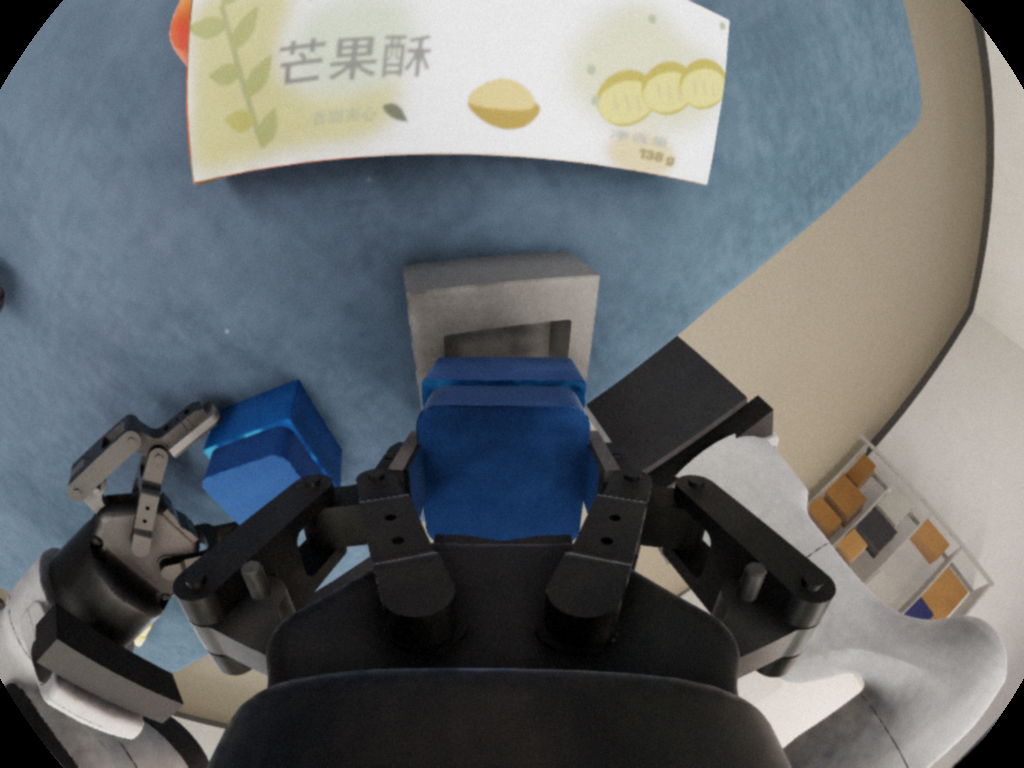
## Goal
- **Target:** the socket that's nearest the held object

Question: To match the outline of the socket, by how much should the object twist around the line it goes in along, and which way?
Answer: Anticlockwise, 3°.

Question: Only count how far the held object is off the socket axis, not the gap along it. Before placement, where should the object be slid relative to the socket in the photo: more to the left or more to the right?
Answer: It should be slid more to the right.

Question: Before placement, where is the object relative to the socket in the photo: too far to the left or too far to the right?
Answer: It's too far to the left.

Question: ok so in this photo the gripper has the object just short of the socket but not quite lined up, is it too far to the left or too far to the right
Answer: too far to the left

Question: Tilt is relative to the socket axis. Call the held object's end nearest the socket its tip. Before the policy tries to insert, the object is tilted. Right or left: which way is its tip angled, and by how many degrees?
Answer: Right, 8 degrees

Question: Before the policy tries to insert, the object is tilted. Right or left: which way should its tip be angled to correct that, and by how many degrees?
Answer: Left, 8 degrees

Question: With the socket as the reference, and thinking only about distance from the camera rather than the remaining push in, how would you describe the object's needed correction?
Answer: Closer to the camera

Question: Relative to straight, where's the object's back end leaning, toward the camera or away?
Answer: It's leaning toward the camera.

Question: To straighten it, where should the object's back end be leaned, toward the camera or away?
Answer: It should be leaned away from the camera.

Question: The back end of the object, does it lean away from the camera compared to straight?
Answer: No
